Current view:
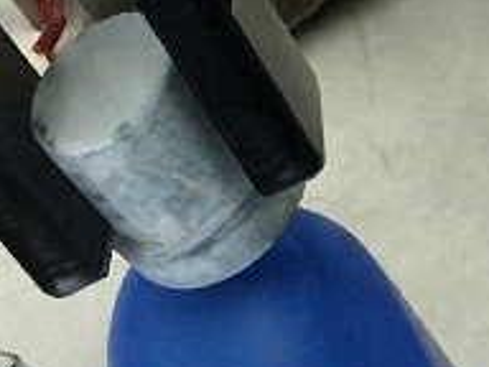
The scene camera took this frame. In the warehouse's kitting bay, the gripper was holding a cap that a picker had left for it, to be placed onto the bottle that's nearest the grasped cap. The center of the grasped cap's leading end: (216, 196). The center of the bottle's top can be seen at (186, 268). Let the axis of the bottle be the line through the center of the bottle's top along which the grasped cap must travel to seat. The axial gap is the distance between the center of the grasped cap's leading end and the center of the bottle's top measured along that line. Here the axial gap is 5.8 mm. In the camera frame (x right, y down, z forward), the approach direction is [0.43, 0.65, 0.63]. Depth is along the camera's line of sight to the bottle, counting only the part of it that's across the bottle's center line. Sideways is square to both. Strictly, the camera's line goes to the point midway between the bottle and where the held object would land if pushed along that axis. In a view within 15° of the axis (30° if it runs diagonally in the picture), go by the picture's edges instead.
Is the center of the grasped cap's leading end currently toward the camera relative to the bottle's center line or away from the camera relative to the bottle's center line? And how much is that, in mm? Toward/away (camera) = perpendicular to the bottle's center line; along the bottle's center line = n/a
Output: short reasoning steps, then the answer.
Lower end at (216, 196), bottle at (186, 268)
Gap along the axis ≈ 5.8 mm
Pushed straight on, it lands at (239, 226)
Its miss has a component of 0.8 px away from the camera
Scale that way ≈ 5.24 px/mm
Offset = 0.8 / 5.24 = 0.2 mm
So: Away, 0.2 mm
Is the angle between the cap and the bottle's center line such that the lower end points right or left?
Right
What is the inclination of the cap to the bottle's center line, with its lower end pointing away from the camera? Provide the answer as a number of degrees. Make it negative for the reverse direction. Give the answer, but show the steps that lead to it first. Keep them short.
Lower end at (216, 196)
20 mm back along its center line: (122, 102)
If it were straight, that would be at (132, 81)
The difference has a component of 8.5 px toward the camera
At about 4.97 px/mm, that's 8.5 / 4.97 = 1.7 mm
Its top leans asin(1.7 / 20) = 5° that way, so its lower end points away from the camera
So: 5
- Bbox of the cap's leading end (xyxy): [127, 107, 310, 290]
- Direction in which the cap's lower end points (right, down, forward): [0.48, 0.53, 0.70]
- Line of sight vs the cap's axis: 47°
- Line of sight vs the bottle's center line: 51°
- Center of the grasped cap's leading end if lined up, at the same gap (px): (162, 238)
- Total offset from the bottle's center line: 8.1 mm
